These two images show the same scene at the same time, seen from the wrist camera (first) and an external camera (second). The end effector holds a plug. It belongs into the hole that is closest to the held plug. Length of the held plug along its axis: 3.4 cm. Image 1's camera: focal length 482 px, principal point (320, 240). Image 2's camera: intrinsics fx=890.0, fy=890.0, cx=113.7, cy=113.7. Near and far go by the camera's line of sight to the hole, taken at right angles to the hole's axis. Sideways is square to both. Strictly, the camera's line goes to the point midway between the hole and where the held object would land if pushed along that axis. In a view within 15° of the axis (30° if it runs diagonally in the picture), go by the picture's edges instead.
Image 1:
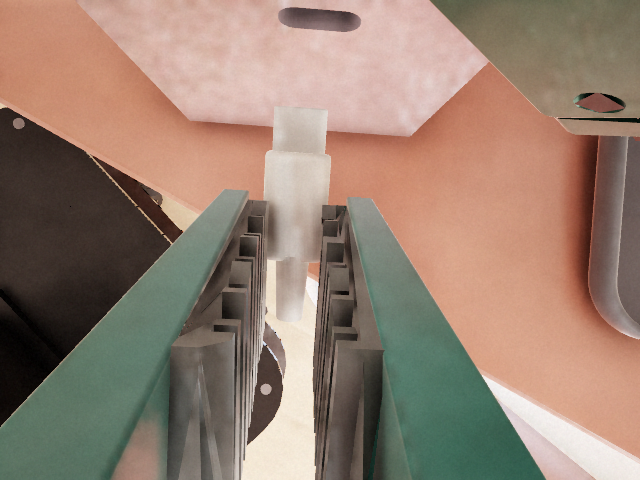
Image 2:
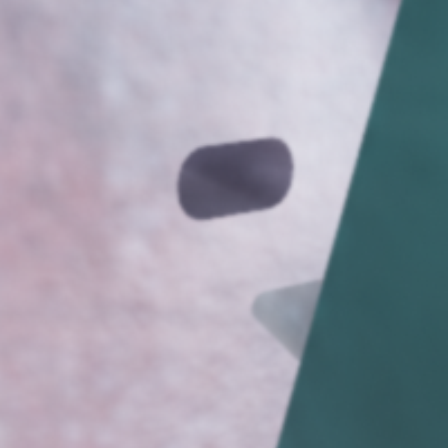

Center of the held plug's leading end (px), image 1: (301, 107)
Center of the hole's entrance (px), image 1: (319, 20)
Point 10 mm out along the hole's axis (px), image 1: (314, 91)
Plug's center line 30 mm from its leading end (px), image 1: (290, 293)
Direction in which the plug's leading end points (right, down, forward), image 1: [0.07, -0.98, -0.21]
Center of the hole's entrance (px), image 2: (237, 178)
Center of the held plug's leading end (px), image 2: (295, 295)
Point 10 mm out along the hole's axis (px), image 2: (311, 209)
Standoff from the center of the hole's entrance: 10.8 mm
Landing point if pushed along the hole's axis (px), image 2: (217, 251)
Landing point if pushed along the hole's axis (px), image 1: (305, 37)

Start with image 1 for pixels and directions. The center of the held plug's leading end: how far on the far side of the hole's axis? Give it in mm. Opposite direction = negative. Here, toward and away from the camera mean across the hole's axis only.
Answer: 6.3

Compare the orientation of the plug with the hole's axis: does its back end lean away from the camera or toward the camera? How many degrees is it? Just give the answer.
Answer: Away, 12°

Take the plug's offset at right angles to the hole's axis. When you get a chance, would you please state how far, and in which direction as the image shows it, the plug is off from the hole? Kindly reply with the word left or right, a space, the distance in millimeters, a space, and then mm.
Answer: left 1.8 mm

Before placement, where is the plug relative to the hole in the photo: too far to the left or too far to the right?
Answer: It's too far to the left.

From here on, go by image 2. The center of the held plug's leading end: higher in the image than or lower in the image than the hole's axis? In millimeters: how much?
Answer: Lower, 6.4 mm

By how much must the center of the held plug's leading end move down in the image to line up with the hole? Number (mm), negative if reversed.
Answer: -6.4
